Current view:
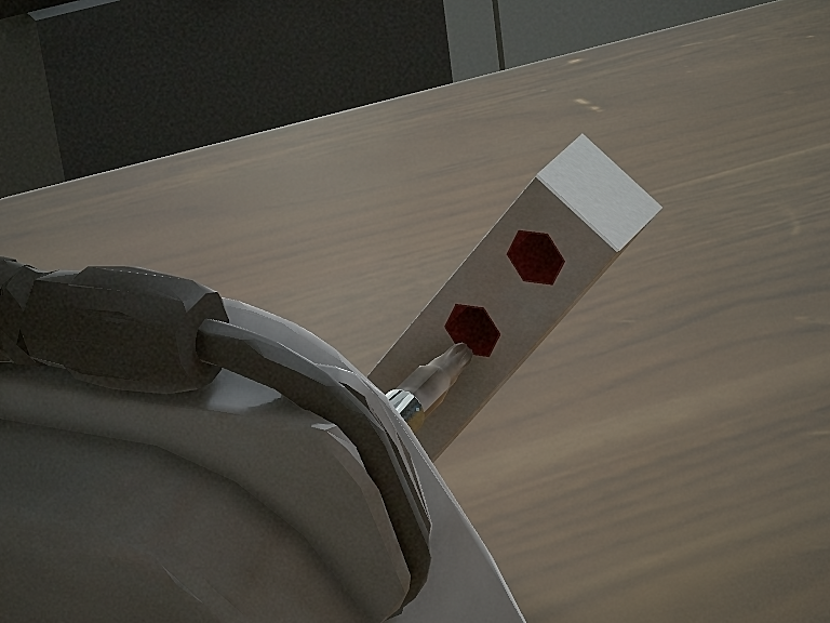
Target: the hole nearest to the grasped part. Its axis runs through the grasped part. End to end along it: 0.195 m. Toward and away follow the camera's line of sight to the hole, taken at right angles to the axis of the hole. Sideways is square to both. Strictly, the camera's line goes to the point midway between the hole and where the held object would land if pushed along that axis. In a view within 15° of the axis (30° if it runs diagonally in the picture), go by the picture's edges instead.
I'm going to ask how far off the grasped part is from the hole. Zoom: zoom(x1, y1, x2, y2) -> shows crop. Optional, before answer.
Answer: zoom(380, 260, 540, 420)
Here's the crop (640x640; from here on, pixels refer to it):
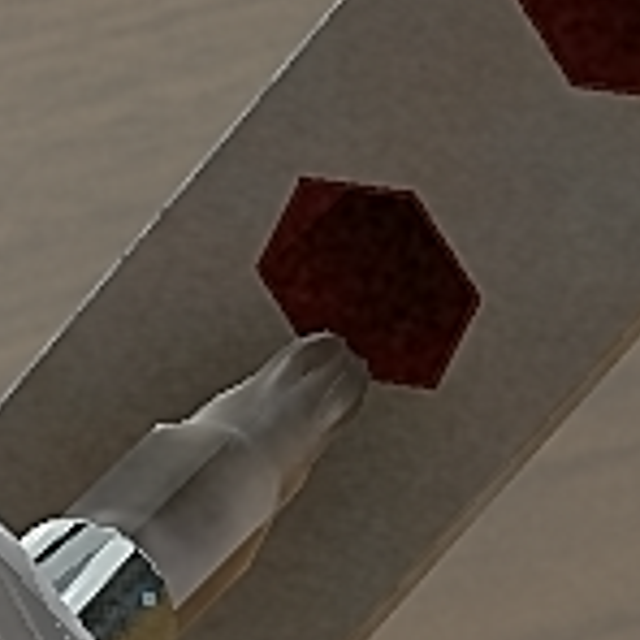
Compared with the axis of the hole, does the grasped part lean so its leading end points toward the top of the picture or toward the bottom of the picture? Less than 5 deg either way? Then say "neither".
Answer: neither
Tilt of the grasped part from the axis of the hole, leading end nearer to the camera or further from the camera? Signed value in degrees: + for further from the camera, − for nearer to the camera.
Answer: 0
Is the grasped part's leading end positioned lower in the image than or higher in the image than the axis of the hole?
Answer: lower
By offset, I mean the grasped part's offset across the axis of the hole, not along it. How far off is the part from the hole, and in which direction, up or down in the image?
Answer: 1.7 mm down
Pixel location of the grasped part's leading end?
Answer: [342, 359]
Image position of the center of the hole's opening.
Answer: [368, 283]
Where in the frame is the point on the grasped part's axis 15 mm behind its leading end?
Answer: [191, 506]
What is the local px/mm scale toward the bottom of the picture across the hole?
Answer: 22.0
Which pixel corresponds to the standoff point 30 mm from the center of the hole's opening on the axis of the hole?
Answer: [61, 576]
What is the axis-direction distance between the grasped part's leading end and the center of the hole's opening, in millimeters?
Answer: 3.7
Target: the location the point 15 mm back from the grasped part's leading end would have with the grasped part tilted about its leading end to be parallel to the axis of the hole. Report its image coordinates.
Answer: [191, 505]
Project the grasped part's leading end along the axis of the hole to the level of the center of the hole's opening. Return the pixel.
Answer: [378, 325]
